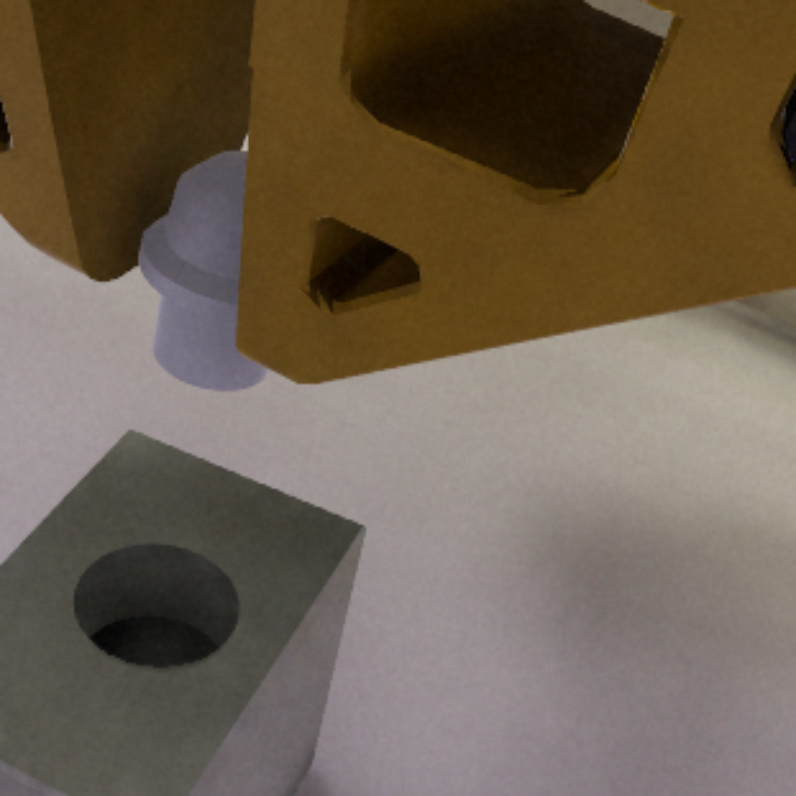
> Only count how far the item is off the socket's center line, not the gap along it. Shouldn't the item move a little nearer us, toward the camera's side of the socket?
Yes

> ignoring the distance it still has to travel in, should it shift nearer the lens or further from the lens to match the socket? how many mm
nearer the lens, 2.3 mm

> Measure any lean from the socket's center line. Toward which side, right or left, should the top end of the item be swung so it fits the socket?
left

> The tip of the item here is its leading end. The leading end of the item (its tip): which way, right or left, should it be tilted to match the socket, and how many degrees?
Right, 5°

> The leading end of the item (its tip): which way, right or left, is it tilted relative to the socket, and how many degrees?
Left, 5°

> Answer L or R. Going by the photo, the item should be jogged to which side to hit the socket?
L
